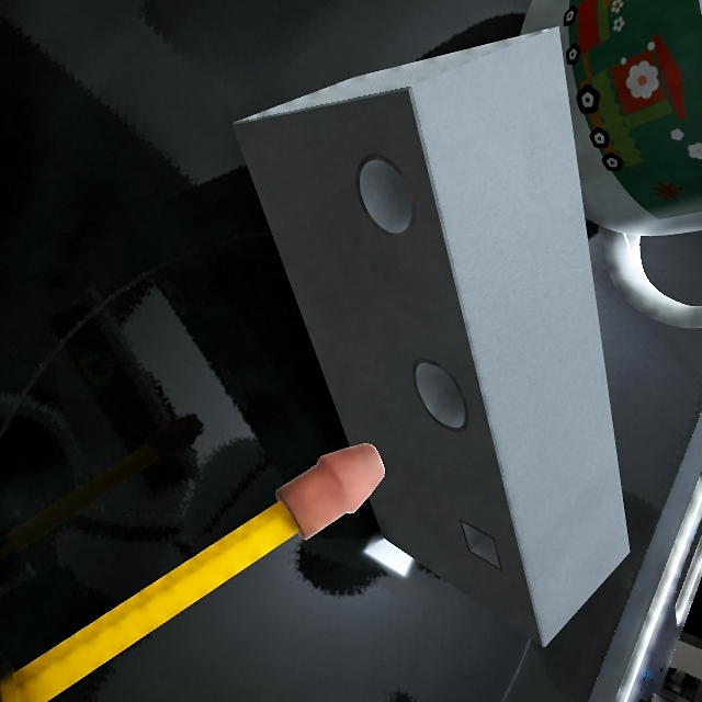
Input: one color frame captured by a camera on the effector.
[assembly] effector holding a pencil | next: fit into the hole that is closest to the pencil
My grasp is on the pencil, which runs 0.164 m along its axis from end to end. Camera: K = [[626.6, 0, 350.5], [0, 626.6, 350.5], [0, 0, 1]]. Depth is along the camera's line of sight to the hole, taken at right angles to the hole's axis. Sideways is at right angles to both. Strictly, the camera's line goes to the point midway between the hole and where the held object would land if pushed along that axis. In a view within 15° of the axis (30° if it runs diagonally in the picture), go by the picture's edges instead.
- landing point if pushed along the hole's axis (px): (441, 409)
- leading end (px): (377, 457)
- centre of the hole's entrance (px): (439, 395)
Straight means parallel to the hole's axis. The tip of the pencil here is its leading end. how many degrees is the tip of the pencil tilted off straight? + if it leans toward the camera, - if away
+8°
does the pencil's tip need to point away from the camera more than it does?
yes
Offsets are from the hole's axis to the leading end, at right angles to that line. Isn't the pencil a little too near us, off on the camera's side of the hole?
No
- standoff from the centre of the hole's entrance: 20 mm
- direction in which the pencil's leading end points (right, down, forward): [0.82, -0.48, 0.32]
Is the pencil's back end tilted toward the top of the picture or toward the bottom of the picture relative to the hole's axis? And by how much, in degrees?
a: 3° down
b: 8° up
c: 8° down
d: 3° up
d
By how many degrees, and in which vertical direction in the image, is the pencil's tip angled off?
3° down
